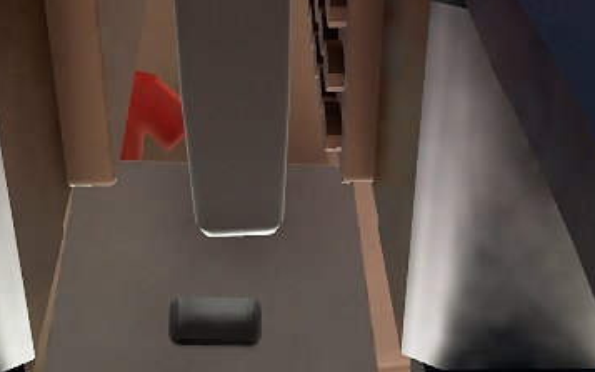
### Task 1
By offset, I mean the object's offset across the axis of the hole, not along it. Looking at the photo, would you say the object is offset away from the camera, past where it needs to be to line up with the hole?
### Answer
Yes
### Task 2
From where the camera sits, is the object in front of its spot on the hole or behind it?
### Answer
behind
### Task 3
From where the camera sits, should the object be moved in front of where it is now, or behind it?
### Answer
in front
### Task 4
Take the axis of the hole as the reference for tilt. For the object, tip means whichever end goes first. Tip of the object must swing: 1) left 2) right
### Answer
1
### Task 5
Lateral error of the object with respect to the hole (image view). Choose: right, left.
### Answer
Right
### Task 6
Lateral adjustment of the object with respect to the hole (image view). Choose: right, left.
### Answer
Left
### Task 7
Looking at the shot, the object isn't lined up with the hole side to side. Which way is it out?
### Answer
Right
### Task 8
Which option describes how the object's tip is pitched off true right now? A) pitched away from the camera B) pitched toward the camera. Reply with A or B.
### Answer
A
